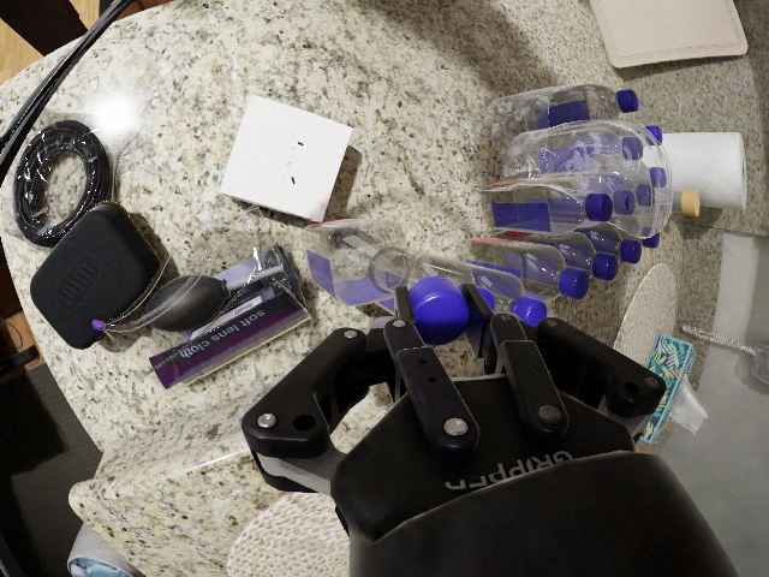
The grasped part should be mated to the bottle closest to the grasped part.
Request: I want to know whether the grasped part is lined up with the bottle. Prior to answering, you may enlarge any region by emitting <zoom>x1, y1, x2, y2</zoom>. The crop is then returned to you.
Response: <zoom>320, 210, 480, 370</zoom>
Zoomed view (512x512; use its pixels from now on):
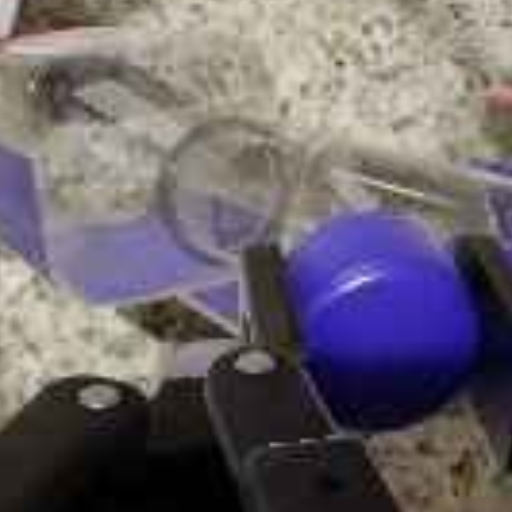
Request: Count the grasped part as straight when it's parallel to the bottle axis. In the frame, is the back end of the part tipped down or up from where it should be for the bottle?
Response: down
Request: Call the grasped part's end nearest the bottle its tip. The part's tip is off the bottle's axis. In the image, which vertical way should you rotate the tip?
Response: Down
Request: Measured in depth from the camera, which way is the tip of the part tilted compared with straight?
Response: Away from the camera
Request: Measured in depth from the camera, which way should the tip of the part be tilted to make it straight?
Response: Toward the camera
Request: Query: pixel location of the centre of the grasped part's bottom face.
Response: (363, 298)
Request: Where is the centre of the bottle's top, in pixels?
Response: (271, 207)
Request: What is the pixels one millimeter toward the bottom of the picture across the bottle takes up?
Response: 5.2
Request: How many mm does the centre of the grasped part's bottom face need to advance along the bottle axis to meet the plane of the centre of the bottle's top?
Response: 35.7 mm
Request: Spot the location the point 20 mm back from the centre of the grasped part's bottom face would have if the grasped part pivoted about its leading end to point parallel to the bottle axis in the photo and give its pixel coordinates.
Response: (434, 330)
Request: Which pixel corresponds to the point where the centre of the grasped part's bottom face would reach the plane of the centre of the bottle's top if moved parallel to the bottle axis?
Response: (265, 253)
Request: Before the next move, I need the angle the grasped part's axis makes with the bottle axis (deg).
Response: 23°
